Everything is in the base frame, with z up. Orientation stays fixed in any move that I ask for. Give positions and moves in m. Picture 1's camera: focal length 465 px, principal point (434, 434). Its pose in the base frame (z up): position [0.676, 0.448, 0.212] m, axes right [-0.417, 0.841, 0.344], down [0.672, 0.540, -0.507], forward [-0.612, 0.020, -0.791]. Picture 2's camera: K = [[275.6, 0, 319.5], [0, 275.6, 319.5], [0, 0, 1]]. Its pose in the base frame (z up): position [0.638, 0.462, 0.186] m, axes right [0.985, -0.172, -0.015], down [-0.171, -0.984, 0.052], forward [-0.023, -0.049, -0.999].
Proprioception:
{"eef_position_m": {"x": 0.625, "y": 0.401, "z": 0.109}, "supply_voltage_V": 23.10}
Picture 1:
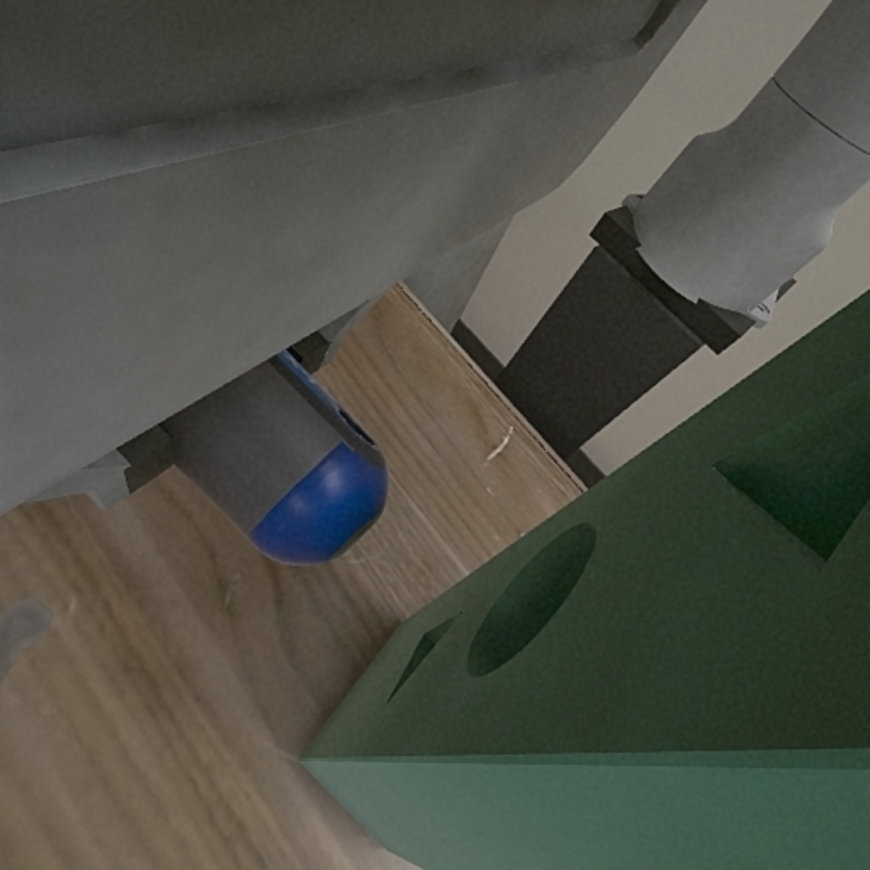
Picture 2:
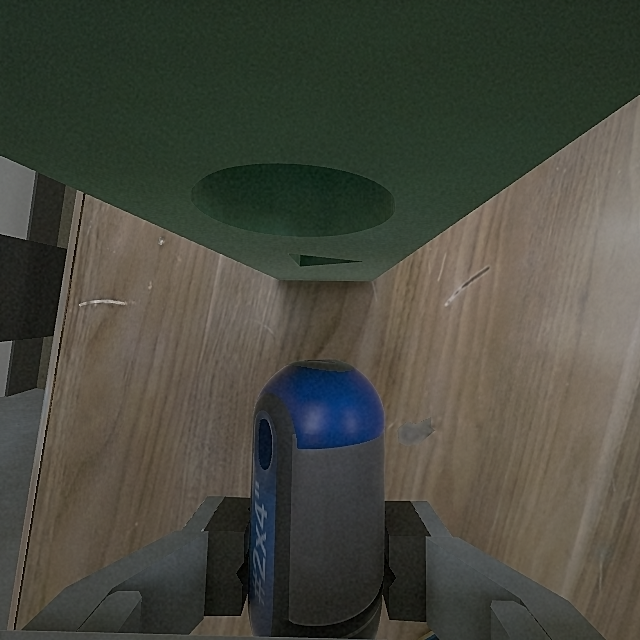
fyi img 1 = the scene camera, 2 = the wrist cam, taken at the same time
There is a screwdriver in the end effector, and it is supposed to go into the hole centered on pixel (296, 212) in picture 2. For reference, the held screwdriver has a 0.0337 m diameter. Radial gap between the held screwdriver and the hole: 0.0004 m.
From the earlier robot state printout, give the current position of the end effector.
{"x": 0.625, "y": 0.401, "z": 0.109}
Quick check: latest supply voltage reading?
23.10 V
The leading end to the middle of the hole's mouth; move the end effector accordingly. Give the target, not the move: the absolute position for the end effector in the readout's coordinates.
{"x": 0.626, "y": 0.432, "z": 0.131}
